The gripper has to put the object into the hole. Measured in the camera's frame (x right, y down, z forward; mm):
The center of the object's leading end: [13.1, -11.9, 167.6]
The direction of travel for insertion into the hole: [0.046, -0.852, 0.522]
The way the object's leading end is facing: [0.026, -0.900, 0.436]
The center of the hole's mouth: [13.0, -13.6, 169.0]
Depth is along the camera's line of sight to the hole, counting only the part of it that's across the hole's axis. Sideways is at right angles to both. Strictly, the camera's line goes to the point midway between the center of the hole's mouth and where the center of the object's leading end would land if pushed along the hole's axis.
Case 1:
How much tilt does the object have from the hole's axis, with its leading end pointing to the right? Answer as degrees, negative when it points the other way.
-1

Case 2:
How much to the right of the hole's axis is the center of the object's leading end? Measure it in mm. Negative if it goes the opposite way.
0.2

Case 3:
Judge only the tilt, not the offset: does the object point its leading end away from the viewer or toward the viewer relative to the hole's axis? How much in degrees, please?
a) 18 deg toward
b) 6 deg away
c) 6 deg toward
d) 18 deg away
c
